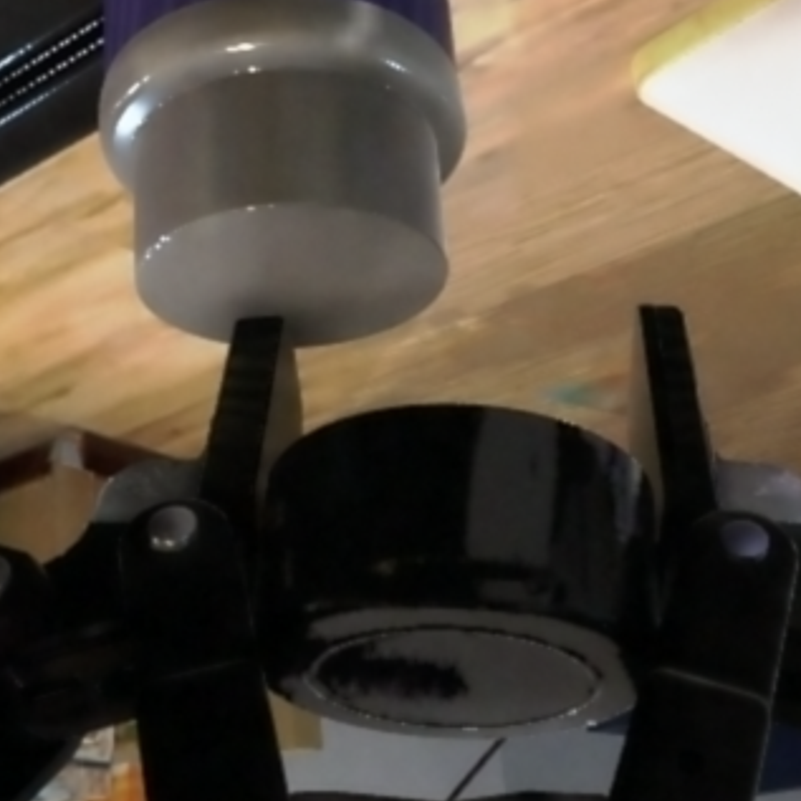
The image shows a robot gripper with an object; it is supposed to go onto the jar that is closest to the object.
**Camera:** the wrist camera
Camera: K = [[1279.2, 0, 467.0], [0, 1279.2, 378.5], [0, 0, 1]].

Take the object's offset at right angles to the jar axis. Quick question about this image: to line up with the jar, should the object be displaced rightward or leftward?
It should be displaced leftward.
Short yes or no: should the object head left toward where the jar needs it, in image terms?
Yes
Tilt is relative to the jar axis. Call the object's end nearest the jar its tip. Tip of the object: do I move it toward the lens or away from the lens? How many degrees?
Toward the lens, 9.8°
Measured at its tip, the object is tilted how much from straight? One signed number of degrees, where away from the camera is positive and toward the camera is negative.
+9.8°
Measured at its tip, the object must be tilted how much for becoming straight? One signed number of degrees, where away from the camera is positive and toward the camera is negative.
-9.8°
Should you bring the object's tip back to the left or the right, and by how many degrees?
The left, 7.9°
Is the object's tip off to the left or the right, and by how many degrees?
The right, 7.9°
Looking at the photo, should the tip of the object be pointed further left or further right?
It should be pointed further left.
